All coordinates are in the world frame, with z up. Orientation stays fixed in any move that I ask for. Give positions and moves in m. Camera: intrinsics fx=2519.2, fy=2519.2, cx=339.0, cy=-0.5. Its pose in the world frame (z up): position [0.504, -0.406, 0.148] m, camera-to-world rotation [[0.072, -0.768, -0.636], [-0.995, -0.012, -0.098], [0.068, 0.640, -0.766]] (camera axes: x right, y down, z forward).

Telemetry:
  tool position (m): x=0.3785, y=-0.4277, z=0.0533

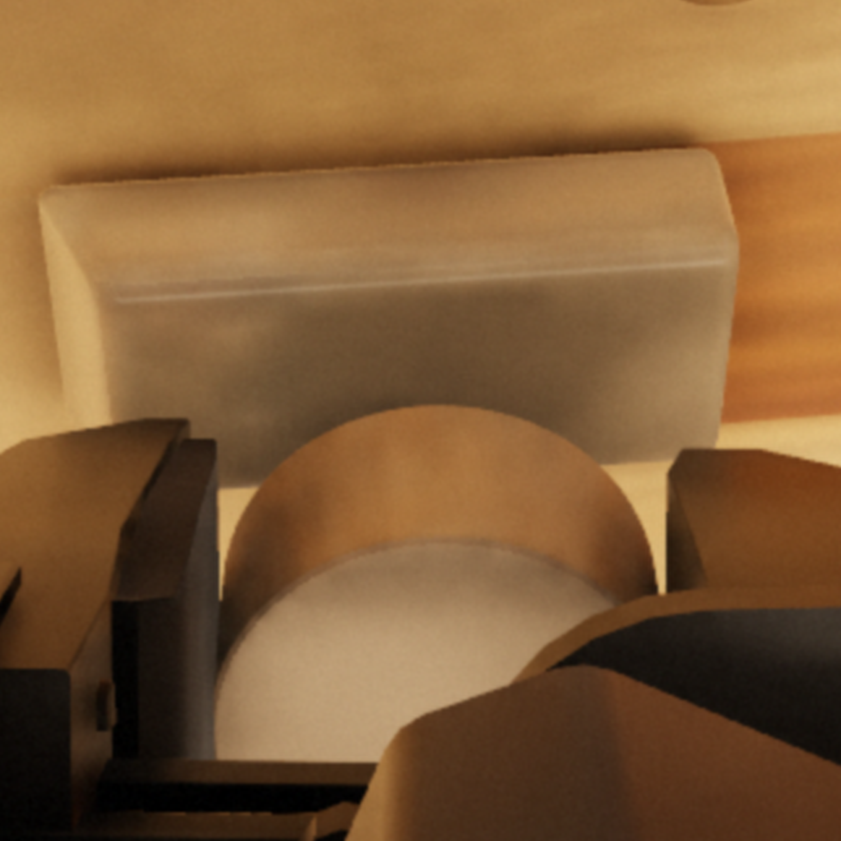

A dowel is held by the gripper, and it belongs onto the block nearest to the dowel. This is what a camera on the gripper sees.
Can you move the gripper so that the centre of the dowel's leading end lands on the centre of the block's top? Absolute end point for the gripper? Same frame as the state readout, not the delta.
x=0.3857, y=-0.4268, z=0.0431
